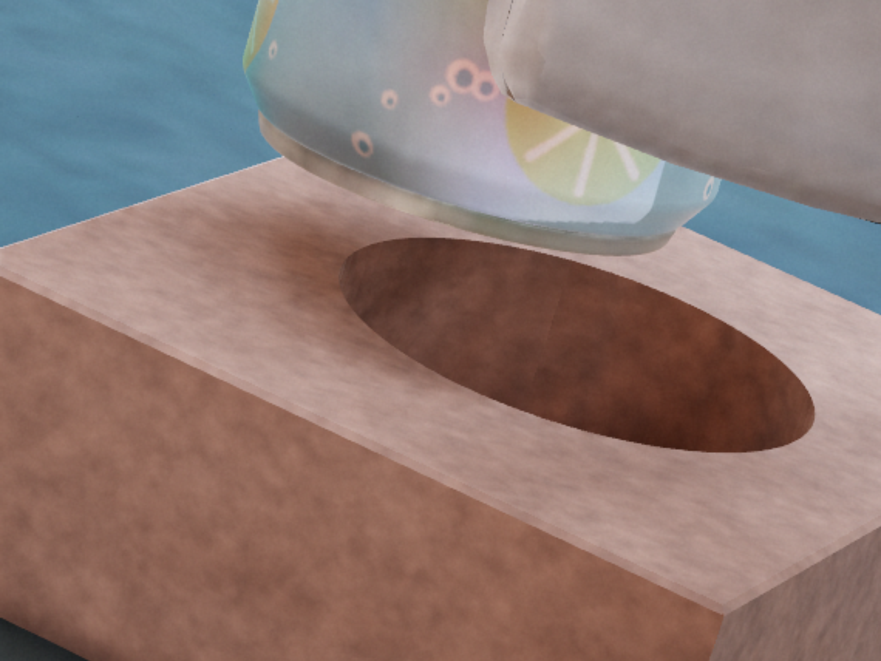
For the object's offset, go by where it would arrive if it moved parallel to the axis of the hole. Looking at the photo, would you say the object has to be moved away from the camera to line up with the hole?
Yes

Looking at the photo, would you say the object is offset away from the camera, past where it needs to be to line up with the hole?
No

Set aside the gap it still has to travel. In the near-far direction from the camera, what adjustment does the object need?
Move it farther from the camera.

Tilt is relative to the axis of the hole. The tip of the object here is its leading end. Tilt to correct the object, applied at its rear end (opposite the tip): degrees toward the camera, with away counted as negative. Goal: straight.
5.3°

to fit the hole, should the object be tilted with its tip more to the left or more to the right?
left

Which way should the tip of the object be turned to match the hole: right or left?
Left

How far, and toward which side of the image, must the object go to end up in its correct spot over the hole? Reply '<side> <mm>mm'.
right 18mm

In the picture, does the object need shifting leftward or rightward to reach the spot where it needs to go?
It needs shifting rightward.
